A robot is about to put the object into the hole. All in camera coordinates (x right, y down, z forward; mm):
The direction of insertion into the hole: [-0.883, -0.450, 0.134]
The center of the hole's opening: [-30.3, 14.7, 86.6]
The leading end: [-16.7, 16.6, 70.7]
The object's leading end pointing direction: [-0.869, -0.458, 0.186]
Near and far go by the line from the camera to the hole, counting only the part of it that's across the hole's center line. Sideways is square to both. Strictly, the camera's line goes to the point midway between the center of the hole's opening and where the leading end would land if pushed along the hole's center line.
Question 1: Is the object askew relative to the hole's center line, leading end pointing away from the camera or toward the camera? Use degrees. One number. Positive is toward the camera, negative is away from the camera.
-3
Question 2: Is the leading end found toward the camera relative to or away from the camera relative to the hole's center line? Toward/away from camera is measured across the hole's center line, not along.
toward
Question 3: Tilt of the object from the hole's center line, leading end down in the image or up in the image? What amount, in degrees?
2° up
